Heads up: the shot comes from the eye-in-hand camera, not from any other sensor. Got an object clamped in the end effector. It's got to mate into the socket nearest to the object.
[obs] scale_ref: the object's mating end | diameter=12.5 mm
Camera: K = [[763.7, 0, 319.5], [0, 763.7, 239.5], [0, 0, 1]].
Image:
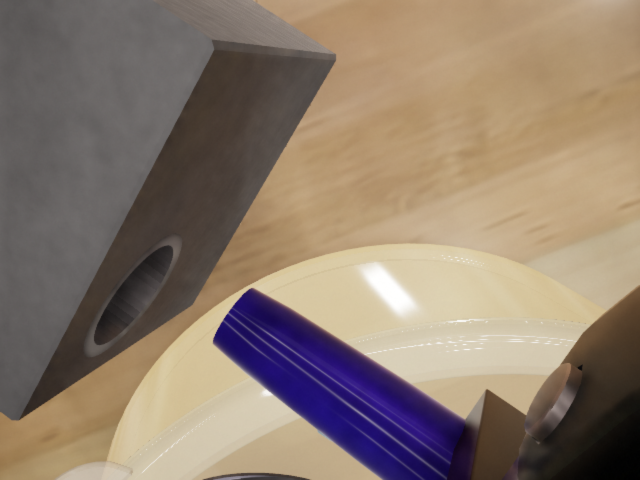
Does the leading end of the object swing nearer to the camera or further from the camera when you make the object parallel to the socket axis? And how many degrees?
nearer, 3°
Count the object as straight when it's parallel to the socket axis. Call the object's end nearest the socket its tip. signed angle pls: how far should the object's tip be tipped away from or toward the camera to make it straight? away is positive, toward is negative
-3°
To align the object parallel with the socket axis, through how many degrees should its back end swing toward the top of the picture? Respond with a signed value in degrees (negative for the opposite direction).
0
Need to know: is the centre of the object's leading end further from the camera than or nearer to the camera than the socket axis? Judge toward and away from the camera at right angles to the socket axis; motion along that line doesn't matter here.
further
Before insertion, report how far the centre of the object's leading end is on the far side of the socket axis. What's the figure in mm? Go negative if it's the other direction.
5
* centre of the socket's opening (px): (135, 295)
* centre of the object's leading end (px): (233, 316)
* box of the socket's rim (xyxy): [93, 245, 173, 345]
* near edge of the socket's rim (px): (120, 286)
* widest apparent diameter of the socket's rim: 123 px
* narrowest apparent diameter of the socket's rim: 32 px
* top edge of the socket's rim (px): (171, 246)
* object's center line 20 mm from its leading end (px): (355, 401)
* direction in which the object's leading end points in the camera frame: [-0.82, -0.55, 0.15]
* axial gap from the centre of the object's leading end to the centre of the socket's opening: 12 mm
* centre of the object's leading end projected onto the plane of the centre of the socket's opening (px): (166, 268)
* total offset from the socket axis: 7 mm
